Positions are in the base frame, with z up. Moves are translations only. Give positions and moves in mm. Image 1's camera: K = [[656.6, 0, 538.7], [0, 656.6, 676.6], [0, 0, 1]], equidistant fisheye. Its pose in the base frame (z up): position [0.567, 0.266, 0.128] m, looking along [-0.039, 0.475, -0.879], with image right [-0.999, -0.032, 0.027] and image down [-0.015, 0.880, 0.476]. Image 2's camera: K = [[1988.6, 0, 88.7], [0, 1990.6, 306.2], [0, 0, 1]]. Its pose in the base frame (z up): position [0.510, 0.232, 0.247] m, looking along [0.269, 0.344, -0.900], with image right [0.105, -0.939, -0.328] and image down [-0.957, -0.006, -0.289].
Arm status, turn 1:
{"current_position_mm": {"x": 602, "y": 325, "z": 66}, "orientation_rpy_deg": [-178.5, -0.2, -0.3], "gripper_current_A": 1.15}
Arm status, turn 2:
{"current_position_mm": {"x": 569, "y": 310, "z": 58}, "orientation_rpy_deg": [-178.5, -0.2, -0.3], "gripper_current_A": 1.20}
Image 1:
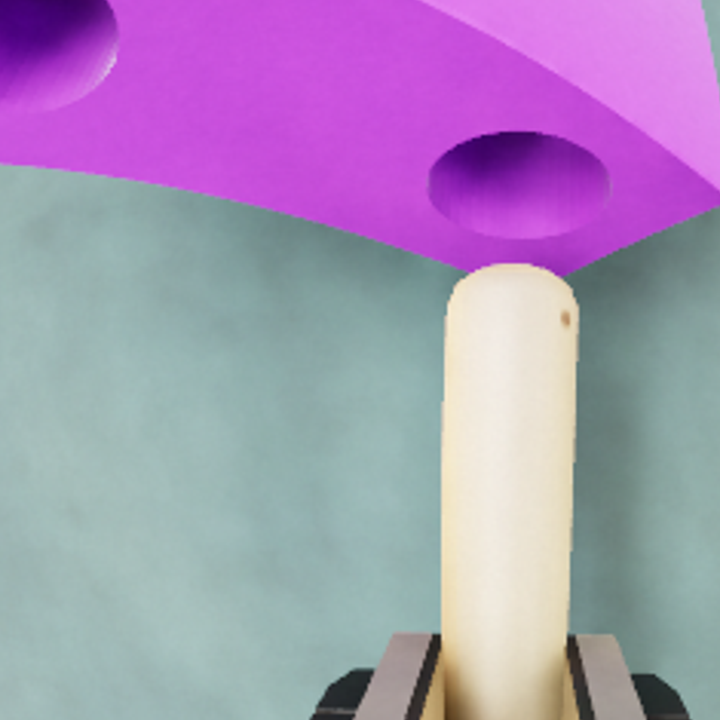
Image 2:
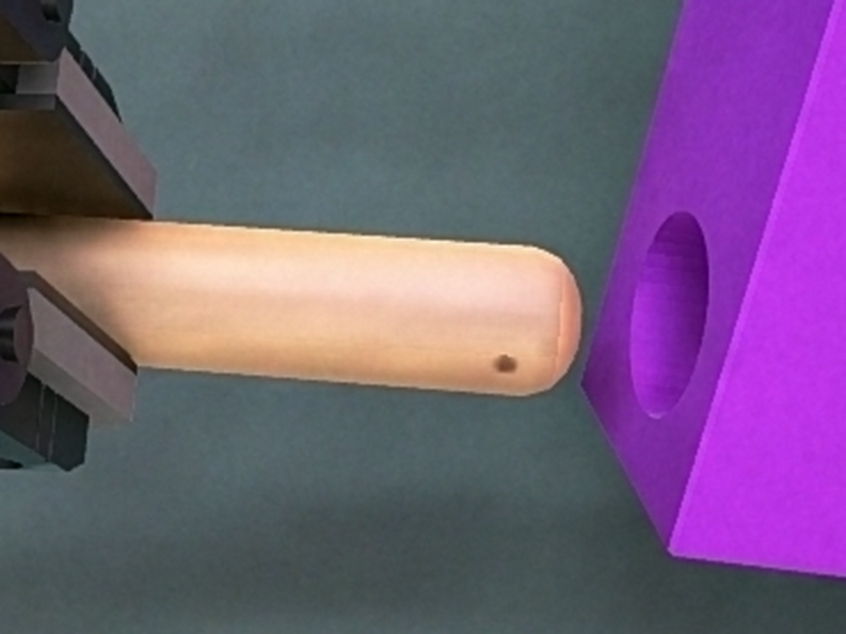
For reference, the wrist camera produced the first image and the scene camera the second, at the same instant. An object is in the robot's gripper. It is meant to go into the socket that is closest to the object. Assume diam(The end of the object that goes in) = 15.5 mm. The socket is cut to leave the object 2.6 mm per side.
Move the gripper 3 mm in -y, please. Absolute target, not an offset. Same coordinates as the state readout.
{"x": 569, "y": 307, "z": 58}

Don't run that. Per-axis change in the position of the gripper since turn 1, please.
{"x": -33, "y": -15, "z": -8}

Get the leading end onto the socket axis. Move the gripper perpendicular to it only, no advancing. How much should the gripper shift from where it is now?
{"x": 0, "y": -4, "z": 8}
